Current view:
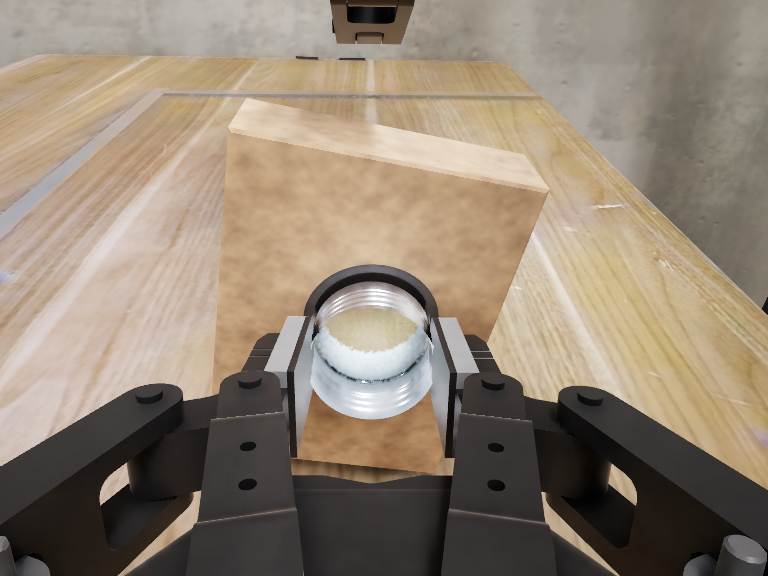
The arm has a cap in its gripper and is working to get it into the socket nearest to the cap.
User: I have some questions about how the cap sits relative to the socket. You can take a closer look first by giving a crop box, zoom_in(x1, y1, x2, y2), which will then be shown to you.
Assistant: zoom_in(250, 250, 460, 460)
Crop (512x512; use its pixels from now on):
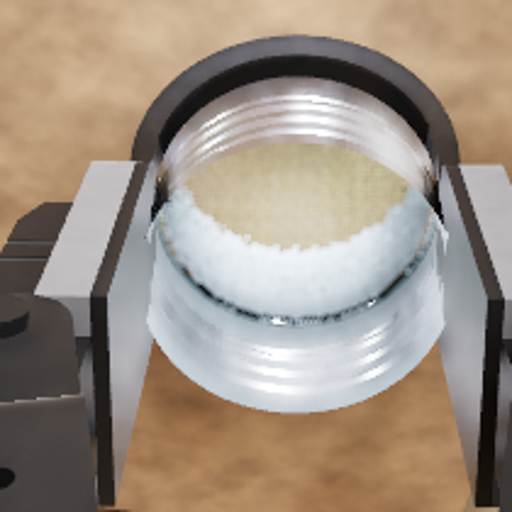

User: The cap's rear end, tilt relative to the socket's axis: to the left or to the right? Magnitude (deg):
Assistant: 1° left

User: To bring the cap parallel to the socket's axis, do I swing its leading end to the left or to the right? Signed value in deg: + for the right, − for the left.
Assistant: -1

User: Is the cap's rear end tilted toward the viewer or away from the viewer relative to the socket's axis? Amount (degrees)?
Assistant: 9° toward

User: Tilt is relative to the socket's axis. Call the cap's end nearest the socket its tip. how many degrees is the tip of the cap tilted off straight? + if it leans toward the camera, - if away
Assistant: -9°
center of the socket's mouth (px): x=295, y=176
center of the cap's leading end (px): x=296, y=203
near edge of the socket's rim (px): x=290, y=54
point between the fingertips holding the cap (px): x=297, y=261
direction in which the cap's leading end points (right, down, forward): [-0.02, -0.41, 0.91]
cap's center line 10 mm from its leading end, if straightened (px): x=298, y=256
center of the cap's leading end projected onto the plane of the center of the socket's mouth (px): x=295, y=176
